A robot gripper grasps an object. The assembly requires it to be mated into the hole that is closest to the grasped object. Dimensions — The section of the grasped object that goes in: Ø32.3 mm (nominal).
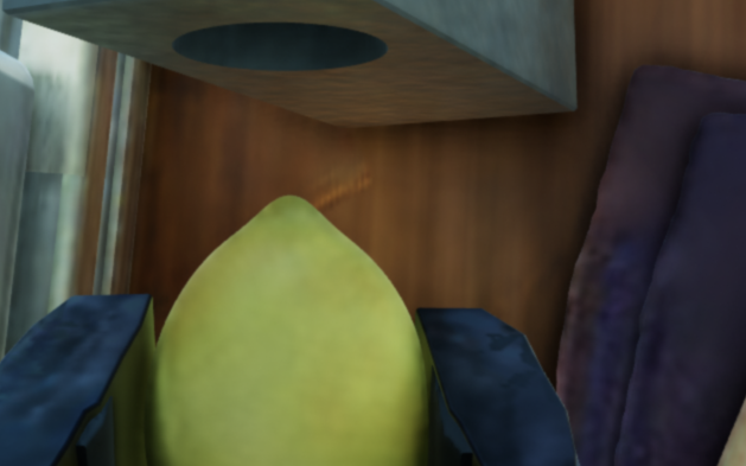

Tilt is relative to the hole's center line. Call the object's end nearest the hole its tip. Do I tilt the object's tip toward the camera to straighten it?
Yes.

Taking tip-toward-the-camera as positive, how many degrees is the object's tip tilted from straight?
-12 degrees

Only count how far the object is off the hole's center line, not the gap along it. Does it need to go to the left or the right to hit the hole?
left
